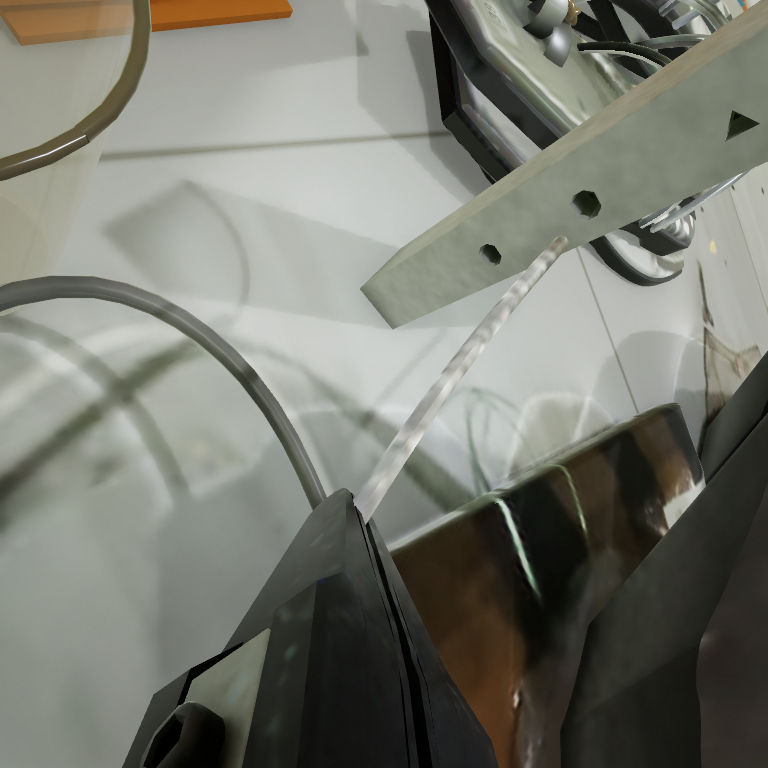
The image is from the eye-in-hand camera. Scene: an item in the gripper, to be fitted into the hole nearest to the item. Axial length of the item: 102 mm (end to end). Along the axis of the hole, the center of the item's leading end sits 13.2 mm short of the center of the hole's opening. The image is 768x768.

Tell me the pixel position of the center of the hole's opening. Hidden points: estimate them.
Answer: (585, 205)

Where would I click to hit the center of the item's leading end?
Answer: (561, 241)

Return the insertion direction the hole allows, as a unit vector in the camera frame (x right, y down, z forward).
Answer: [0.54, -0.67, 0.51]

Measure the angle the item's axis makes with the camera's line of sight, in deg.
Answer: 34 degrees

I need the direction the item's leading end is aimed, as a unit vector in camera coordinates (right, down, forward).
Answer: [0.56, -0.67, 0.49]

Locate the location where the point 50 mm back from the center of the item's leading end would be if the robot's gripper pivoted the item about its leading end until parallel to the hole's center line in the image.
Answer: (475, 372)

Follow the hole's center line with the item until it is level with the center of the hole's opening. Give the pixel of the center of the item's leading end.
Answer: (578, 216)

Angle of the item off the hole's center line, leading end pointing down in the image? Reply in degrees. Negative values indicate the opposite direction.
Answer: -1

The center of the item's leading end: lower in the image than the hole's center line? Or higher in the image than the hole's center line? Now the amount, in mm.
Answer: lower, 4 mm

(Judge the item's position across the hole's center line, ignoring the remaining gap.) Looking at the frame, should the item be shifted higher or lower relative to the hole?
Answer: Higher
